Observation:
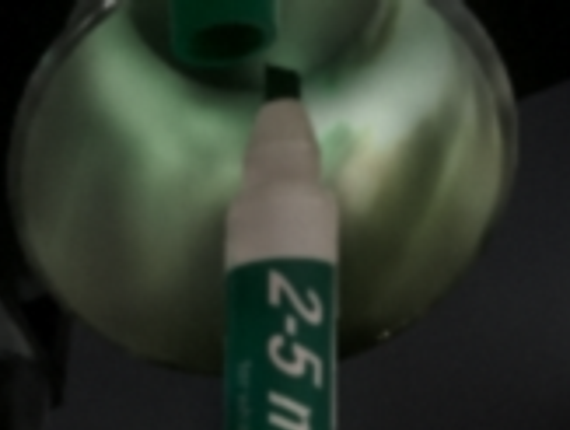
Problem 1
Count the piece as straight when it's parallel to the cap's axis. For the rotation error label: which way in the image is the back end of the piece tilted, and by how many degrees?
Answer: Left, 3°
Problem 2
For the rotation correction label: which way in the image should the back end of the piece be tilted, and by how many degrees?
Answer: Right, 3°
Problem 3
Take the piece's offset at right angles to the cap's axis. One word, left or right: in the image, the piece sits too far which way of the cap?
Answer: right
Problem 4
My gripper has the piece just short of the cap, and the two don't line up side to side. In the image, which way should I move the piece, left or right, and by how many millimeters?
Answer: Left, 8.0 mm
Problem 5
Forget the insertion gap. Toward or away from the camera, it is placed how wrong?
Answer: Too much toward the camera
